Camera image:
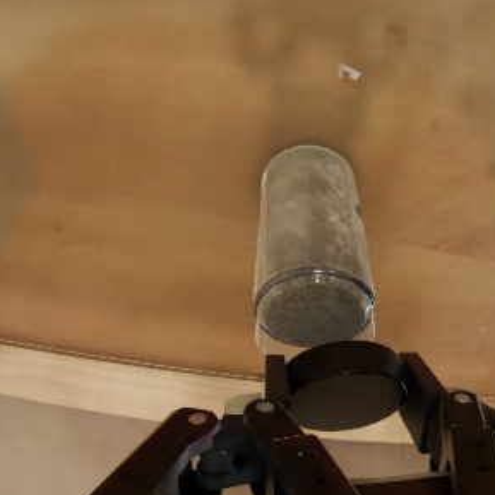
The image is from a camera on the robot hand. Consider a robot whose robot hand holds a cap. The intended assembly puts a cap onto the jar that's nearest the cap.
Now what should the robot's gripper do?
Tilt the cap's rear end 4° left, pivoting on its leading end. Move the cap 8.3 mm left and 18.7 mm closer to the camera. Then push it straight on.
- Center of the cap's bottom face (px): (340, 375)
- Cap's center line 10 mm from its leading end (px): (344, 399)
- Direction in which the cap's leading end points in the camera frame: [0.00, -0.76, 0.66]
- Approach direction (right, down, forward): [0.07, -0.76, 0.64]
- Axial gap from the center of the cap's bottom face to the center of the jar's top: 3.5 mm
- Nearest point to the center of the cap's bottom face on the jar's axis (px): (315, 348)
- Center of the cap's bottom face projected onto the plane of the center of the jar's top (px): (340, 367)
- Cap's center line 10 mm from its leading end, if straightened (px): (342, 400)
